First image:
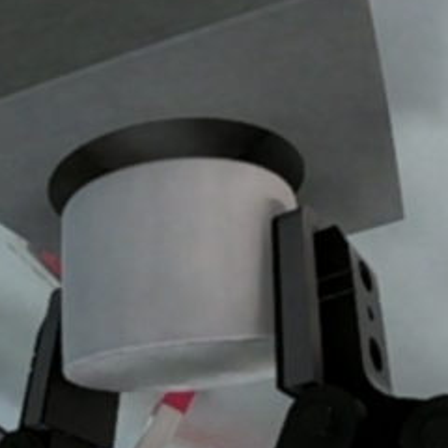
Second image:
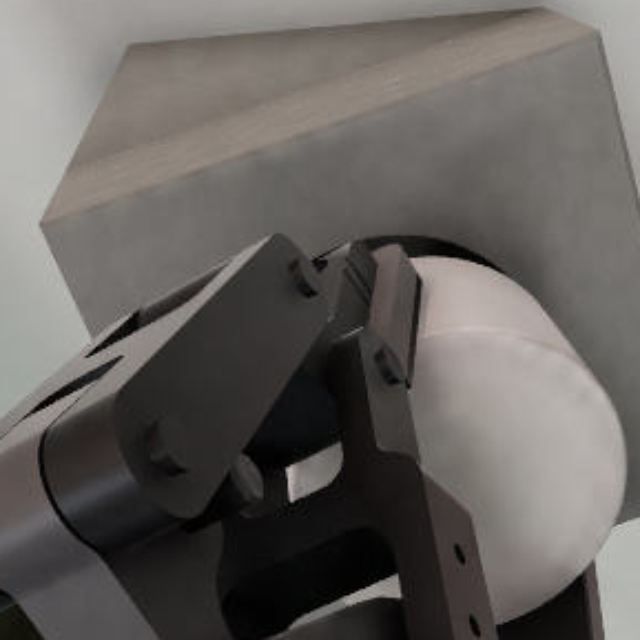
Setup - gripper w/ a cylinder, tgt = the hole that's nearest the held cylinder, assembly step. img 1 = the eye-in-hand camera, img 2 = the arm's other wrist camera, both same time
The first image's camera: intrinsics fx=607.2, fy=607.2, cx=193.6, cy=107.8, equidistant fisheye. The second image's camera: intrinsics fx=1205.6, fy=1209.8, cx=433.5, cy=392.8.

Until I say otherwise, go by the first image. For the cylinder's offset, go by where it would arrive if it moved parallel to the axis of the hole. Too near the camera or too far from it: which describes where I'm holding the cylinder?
Too far from it.
